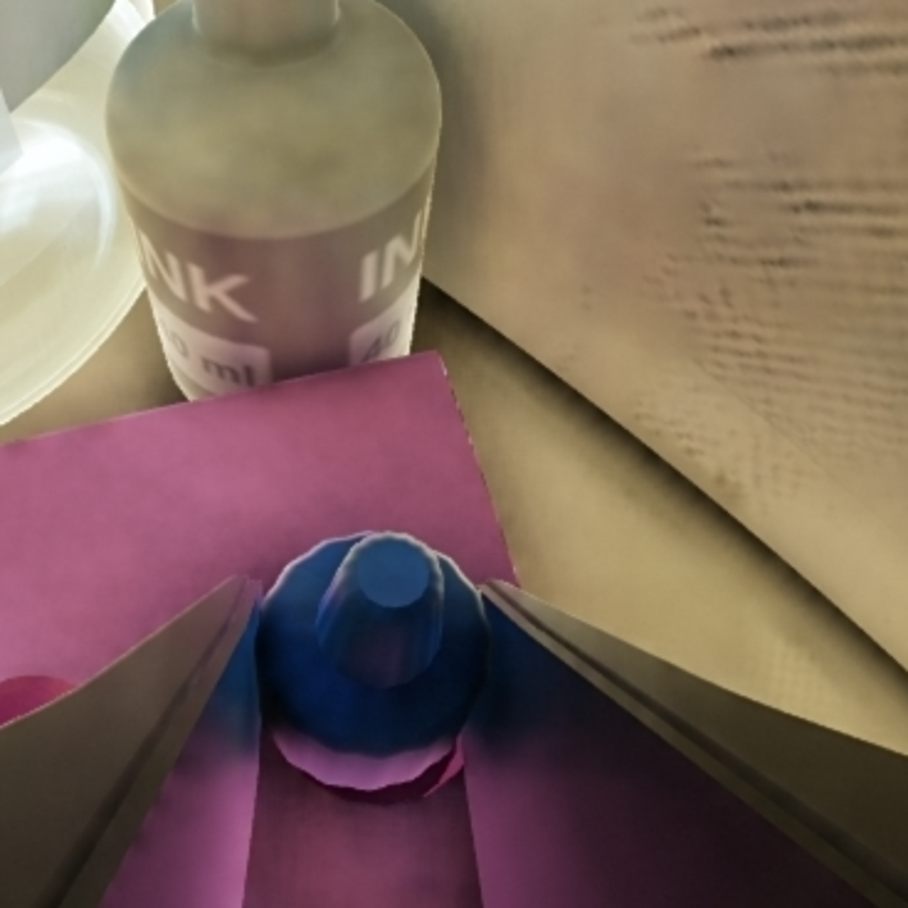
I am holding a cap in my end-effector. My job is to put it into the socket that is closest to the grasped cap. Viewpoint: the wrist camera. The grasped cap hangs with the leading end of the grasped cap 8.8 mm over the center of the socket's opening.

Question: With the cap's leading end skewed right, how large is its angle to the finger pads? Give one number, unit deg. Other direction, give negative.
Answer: 0
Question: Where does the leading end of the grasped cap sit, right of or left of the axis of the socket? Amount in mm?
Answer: Left, 2.0 mm
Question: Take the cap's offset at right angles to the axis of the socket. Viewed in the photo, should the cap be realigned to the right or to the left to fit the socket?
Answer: Right
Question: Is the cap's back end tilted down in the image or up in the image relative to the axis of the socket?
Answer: Up
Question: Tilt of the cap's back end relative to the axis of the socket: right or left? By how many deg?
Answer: Right, 1°
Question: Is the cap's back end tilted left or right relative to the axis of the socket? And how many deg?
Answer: Right, 1°
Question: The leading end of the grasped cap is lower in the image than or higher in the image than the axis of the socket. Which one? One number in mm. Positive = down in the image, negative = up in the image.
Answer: -0.3
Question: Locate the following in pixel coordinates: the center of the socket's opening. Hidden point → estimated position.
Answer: (379, 701)
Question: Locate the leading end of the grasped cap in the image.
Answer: (364, 681)
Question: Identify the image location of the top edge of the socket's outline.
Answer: (376, 600)
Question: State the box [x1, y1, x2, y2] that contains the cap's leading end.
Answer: [253, 578, 472, 790]
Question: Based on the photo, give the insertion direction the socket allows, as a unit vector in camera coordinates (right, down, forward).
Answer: [0.03, 0.43, 0.90]
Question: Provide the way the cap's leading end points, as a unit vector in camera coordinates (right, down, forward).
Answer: [0.01, 0.46, 0.89]
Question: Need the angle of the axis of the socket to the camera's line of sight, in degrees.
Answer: 11°
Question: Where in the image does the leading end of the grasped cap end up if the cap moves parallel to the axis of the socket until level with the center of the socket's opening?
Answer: (360, 698)
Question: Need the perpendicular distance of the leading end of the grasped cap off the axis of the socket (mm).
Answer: 2.0 mm
